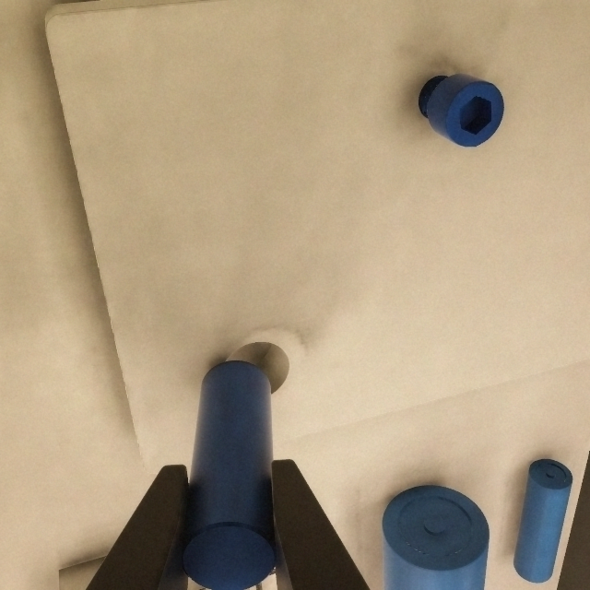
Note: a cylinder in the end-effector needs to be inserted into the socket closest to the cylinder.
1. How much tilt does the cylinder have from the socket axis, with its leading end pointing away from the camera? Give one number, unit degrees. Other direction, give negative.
8

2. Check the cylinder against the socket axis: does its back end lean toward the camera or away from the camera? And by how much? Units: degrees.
toward, 8 degrees

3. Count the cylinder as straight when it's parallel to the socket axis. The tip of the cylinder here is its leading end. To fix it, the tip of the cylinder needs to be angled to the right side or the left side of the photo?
It needs to be angled to the left side.

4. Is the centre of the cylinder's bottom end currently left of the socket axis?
yes

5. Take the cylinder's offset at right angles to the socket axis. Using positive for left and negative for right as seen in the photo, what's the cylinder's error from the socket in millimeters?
+6 mm

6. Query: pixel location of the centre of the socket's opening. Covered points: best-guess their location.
(255, 372)

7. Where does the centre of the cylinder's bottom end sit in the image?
(236, 388)

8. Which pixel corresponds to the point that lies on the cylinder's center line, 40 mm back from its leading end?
(230, 517)

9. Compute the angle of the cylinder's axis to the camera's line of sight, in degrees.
34 degrees

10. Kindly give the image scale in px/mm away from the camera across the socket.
3.3

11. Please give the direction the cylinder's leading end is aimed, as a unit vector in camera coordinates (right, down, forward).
[-0.05, -0.44, 0.89]

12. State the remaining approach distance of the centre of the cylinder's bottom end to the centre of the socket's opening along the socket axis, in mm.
4 mm

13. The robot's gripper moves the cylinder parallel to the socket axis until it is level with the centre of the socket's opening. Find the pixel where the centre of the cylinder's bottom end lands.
(231, 377)
